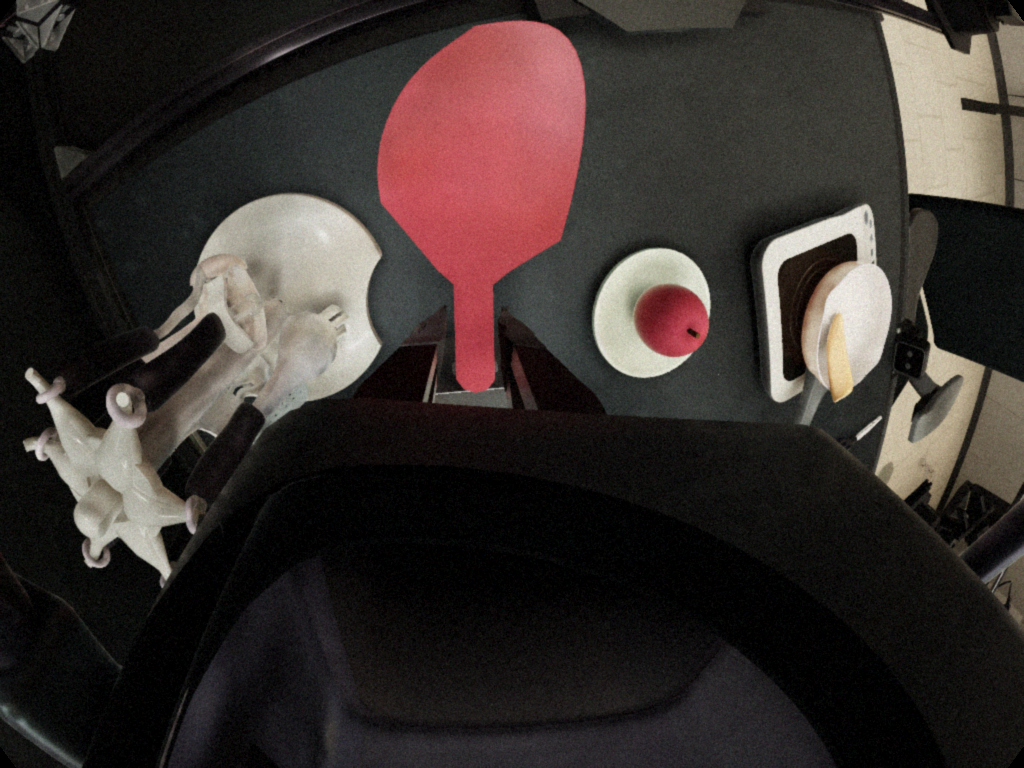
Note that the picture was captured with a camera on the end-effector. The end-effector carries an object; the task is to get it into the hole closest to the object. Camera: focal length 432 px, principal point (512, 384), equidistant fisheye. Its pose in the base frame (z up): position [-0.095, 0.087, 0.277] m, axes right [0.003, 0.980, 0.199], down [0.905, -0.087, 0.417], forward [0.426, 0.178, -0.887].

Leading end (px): (474, 387)
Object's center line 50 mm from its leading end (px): (479, 315)
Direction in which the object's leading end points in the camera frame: [-0.10, 0.57, 0.82]
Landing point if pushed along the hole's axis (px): (474, 389)

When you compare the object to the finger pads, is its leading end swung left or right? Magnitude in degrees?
Right, 1°

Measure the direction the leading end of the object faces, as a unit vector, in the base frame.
[0.86, -0.01, -0.51]

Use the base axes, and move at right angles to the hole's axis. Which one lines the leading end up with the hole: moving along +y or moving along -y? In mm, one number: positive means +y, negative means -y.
2

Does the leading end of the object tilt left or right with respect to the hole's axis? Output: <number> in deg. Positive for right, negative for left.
-1

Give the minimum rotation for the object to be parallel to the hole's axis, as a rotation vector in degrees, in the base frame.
[0, -4, 0]

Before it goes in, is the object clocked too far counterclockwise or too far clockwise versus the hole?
clockwise

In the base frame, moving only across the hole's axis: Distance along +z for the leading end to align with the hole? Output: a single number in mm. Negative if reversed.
-13

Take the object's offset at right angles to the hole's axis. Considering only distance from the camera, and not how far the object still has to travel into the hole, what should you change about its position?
Move it farther from the camera

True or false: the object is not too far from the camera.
True

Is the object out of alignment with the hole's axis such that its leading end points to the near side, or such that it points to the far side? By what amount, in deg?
Far side, 4°

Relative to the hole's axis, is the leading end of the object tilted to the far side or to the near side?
Far side
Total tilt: 4°
